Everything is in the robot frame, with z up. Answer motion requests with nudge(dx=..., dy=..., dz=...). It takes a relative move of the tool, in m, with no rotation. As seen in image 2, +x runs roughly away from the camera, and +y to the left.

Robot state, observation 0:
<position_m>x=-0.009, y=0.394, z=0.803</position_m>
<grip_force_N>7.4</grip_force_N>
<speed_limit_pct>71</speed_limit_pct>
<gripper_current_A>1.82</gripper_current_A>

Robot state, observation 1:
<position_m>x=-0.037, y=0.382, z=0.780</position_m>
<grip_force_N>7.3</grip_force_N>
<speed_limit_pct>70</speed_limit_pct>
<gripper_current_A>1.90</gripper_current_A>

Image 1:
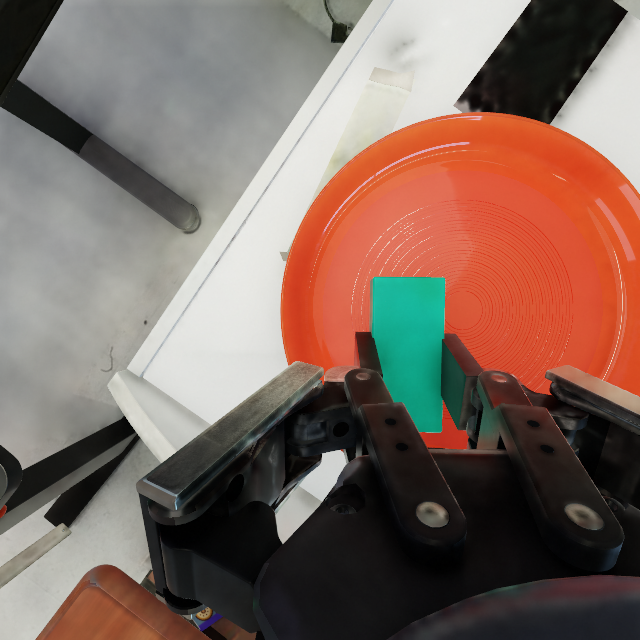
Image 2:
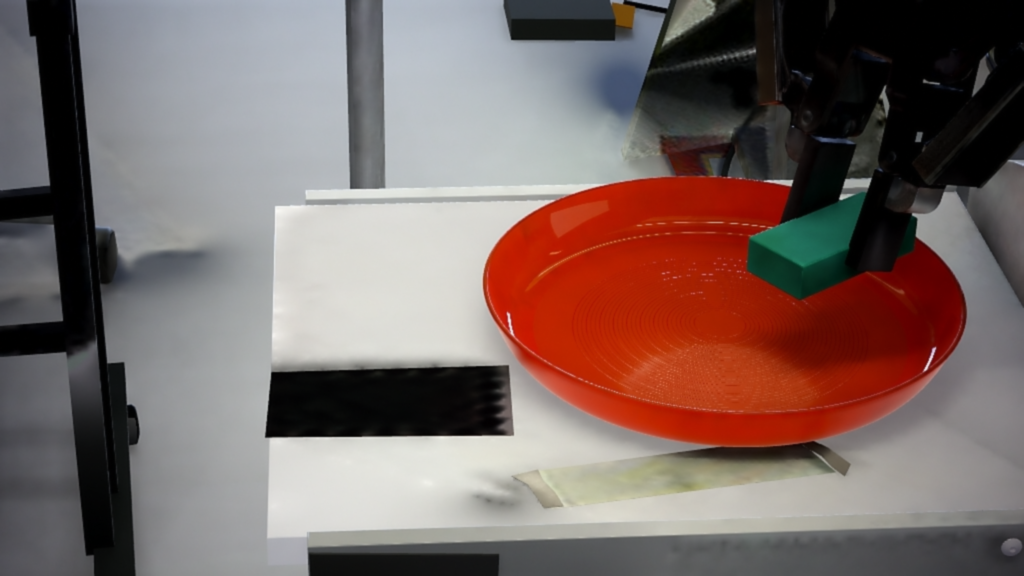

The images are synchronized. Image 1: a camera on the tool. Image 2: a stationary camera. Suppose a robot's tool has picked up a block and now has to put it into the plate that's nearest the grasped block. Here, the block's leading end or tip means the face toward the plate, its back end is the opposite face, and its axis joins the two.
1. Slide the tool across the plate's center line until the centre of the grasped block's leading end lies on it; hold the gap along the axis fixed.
nudge(dx=0.013, dy=0.038, dz=0.000)

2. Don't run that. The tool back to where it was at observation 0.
nudge(dx=0.028, dy=0.012, dz=0.023)
